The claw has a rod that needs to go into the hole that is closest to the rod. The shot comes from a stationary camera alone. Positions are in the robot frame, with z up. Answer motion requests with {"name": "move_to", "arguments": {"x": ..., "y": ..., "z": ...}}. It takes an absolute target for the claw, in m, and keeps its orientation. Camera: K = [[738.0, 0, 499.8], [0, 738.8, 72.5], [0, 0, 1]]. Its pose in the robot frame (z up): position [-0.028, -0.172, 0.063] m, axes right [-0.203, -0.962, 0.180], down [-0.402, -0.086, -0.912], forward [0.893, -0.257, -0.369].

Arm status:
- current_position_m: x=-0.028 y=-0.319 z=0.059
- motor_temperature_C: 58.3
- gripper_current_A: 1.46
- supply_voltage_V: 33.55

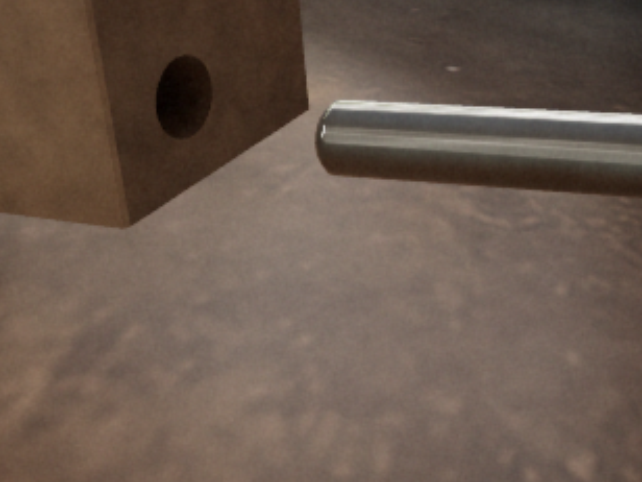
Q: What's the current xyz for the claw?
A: x=-0.028 y=-0.319 z=0.059
